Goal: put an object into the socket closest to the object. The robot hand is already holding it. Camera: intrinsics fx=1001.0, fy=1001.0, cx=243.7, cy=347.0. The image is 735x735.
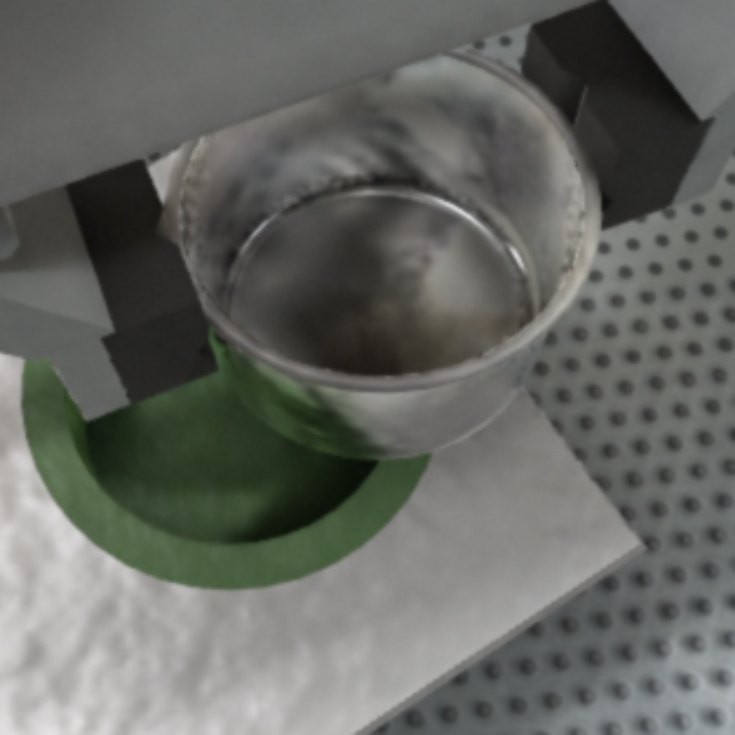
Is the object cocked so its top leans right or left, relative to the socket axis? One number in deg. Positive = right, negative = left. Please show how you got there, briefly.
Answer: Bottom at (372, 312)
20 mm back along its center line: (377, 216)
If it were straight, that would be at (386, 232)
The difference has a component of 9.3 px left
At about 9.89 px/mm, that's 9.3 / 9.89 = 0.9 mm
Its top leans asin(0.9 / 20) = 3° that way, so its bottom points right
Answer: -3
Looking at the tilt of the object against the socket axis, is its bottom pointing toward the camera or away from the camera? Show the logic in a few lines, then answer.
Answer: Bottom at (372, 312)
20 mm back along its center line: (377, 216)
If it were straight, that would be at (386, 232)
The difference has a component of 16.6 px away from the camera
At about 8.67 px/mm, that's 16.6 / 8.67 = 1.9 mm
Its top leans asin(1.9 / 20) = 5° that way, so its bottom points toward the camera
Answer: Toward
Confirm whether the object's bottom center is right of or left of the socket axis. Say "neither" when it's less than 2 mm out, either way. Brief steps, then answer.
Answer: Bottom at (372, 312), socket at (231, 374)
Gap along the axis ≈ 4.6 mm
Pushed straight in, it lands at (369, 327)
Its miss has a component of 137.4 px right
Scale that way ≈ 8.12 px/mm
Offset = 137.4 / 8.12 = 16.9 mm
Answer: Right
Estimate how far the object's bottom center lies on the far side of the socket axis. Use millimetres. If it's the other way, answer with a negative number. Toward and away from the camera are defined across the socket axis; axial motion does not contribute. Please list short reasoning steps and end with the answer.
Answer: Bottom at (372, 312), socket at (231, 374)
Gap along the axis ≈ 4.6 mm
Pushed straight in, it lands at (369, 327)
Its miss has a component of 50.5 px away from the camera
Scale that way ≈ 7.53 px/mm
Offset = 50.5 / 7.53 = 6.7 mm
Answer: 6.7
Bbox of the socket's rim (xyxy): [64, 225, 401, 543]
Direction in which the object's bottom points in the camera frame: [0.09, 0.46, 0.88]
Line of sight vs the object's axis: 29 degrees
